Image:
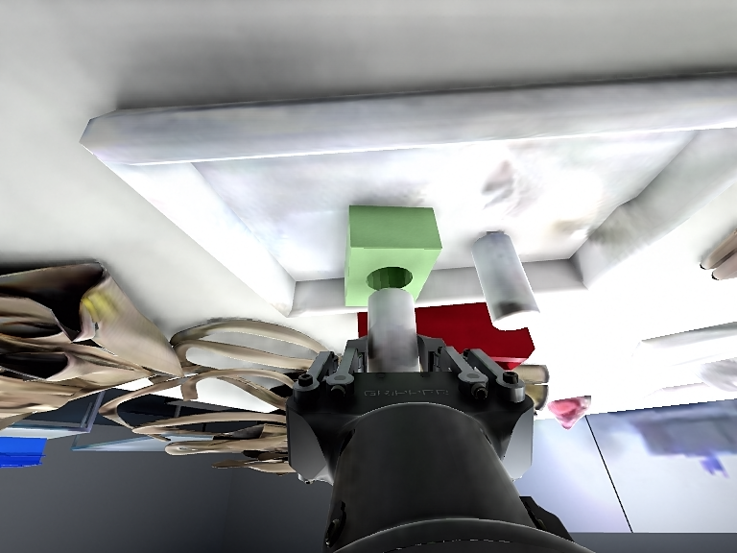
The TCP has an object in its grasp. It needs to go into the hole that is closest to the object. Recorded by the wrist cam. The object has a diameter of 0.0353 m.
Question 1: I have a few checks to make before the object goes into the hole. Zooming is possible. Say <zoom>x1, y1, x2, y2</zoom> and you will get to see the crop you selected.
<zoom>320, 220, 480, 380</zoom>
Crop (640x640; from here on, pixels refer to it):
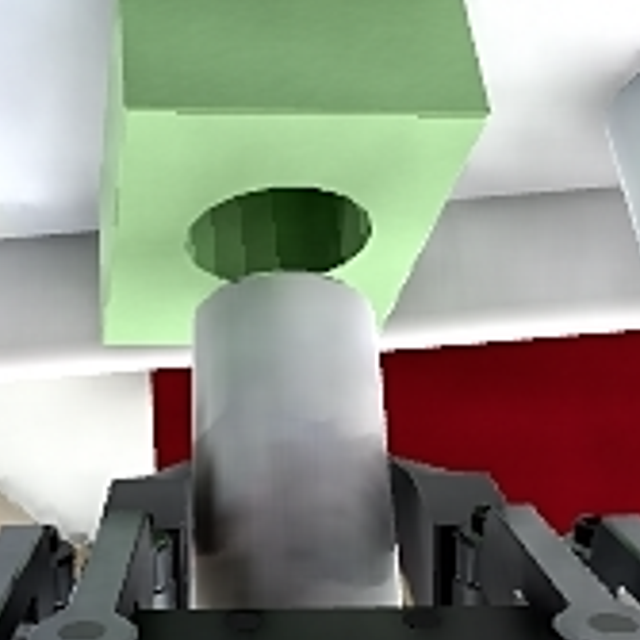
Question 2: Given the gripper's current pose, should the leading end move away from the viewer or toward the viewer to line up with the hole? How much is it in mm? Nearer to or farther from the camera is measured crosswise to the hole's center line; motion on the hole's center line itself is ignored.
2 mm toward
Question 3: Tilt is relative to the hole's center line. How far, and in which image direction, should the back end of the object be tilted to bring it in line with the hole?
3° to the right
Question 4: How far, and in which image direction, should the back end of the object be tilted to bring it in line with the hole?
3° to the right
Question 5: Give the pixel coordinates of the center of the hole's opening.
(278, 238)
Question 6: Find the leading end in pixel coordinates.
(282, 309)
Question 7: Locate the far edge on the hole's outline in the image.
(283, 284)
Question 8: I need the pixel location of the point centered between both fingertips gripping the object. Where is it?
(287, 468)
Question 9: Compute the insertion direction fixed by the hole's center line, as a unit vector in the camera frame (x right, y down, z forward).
[-0.06, -0.85, 0.53]
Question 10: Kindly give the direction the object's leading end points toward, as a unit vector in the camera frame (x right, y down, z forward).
[-0.01, -0.85, 0.53]
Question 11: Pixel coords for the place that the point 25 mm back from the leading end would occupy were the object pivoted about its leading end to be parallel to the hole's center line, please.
(295, 427)
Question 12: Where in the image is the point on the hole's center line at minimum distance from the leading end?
(285, 305)
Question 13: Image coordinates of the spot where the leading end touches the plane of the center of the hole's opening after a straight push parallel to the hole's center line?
(275, 243)
